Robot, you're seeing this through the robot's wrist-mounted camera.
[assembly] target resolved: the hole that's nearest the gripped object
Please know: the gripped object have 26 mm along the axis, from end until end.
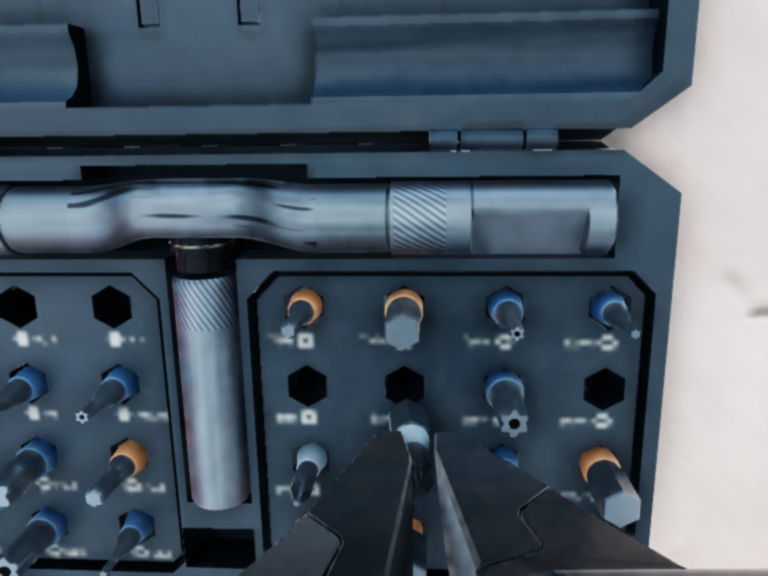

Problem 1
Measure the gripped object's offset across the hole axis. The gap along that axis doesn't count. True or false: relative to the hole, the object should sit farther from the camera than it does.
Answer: False

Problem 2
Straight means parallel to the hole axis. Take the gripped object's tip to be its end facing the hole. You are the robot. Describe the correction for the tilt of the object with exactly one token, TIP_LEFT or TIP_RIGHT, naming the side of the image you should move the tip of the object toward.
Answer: TIP_RIGHT

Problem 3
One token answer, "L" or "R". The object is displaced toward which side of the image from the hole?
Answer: R

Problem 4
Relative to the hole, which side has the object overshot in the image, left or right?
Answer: Right
